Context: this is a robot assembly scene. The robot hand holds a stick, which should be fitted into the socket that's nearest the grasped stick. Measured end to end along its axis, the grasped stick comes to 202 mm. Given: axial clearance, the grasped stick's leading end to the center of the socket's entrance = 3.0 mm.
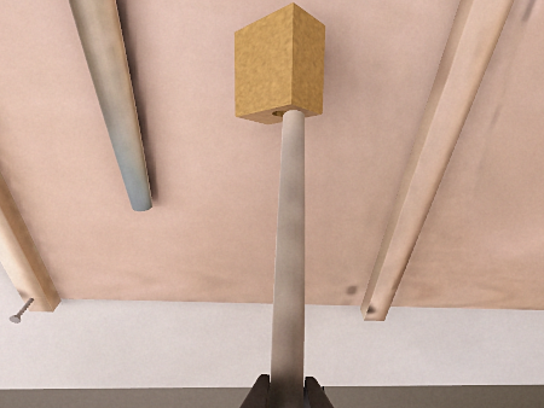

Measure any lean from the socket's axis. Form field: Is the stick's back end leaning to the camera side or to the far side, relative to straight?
The back end leans 18° to the camera side.
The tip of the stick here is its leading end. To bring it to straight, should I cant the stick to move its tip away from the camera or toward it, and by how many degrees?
Tip toward the camera, 18°
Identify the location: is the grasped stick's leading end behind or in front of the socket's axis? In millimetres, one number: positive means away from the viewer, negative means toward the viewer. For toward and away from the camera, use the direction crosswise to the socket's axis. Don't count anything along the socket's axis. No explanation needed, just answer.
-9
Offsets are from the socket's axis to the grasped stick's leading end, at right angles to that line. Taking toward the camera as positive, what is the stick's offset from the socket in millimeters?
9 mm
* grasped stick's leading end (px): (293, 116)
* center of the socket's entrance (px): (284, 113)
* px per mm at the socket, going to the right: 2.6
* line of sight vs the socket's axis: 76°
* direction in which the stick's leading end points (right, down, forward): [0.03, -0.99, 0.16]
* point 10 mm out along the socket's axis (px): (283, 140)
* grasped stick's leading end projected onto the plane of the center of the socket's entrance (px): (294, 107)
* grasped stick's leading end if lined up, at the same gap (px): (284, 121)
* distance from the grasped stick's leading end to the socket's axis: 9 mm
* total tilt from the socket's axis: 18°
